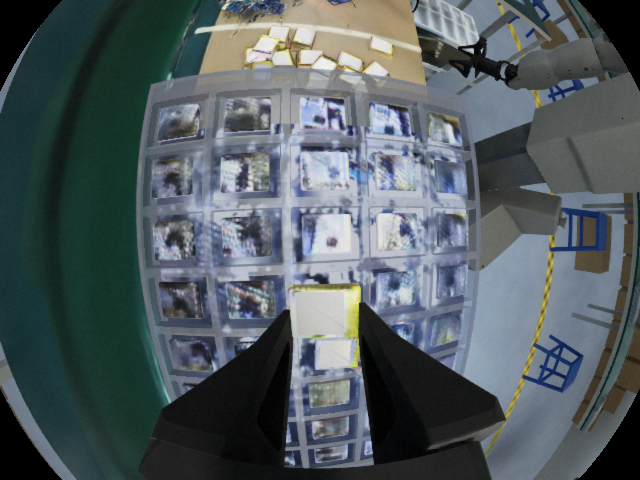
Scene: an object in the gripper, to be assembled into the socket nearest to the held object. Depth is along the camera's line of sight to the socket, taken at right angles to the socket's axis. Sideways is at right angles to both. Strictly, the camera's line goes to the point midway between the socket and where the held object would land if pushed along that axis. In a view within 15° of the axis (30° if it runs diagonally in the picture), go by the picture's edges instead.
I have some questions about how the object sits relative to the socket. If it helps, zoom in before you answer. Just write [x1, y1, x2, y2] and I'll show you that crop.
[190, 190, 390, 390]
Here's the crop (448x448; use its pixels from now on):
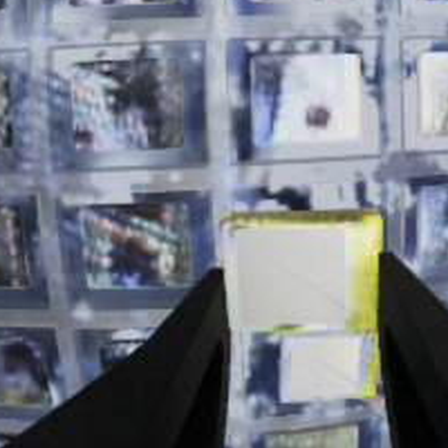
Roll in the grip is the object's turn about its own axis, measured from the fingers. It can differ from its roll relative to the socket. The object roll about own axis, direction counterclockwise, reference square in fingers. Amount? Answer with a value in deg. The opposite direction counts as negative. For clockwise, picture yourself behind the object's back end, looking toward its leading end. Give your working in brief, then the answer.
Across its leading end, its midline runs from (225,268) to (378,265)
Square in the fingers, that would run from (225,269) to (378,264)
So it's rolled about 1° clockwise
Final answer: -1
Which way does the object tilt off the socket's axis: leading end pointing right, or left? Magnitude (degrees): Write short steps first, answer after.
Leading end at (301,267)
10 mm back along its center line: (301,289)
If it were straight, that would be at (310,284)
The difference has a component of 9.8 px left
At about 5.18 px/mm, that's 9.8 / 5.18 = 1.9 mm
Its back end leans asin(1.9 / 10) = 11° that way, so its leading end points right
Final answer: right, 11°
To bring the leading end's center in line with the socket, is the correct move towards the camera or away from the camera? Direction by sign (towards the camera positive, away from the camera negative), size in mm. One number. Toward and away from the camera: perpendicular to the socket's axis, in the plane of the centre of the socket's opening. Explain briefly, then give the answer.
Leading end at (301,267), socket at (312,243)
Gap along the axis ≈ 45.5 mm
Pushed straight in, it lands at (275,215)
Its miss has a component of 43.0 px towards the camera
Scale that way ≈ 3.23 px/mm
Offset = 43.0 / 3.23 = 13.3 mm
Final answer: -13.3
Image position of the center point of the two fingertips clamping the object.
(301,282)
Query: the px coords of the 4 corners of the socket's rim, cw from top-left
(230,188), (387,178), (386,291), (237,305)
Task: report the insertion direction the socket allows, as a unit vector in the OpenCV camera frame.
[-0.15, -0.06, 0.99]
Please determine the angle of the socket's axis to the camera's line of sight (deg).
20°
